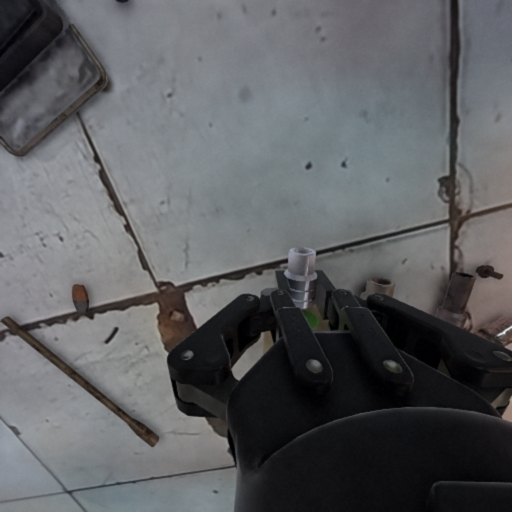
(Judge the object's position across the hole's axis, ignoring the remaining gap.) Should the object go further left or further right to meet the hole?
right
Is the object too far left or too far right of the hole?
left
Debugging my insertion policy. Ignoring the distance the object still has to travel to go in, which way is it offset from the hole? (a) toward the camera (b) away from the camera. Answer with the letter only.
a
